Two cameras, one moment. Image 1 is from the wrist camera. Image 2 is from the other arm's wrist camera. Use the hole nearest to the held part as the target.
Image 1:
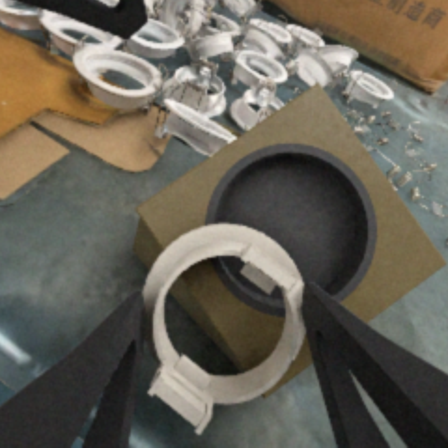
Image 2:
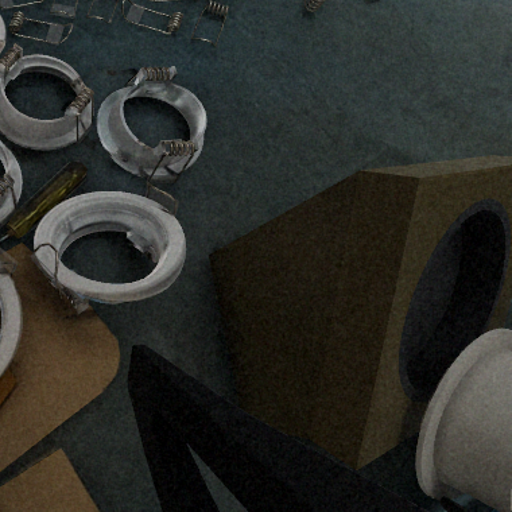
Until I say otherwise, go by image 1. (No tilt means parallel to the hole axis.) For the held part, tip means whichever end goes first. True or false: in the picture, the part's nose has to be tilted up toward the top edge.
True
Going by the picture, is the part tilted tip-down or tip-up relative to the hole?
tip-down
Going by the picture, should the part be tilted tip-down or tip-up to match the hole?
tip-up
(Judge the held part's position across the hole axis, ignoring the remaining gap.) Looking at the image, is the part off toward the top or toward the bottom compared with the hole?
It's off toward the bottom of the image.
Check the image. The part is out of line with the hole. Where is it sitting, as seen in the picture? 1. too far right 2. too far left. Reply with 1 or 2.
2
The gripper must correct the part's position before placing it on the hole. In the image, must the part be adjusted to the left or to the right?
To the right
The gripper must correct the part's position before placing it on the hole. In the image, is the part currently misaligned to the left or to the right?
To the left
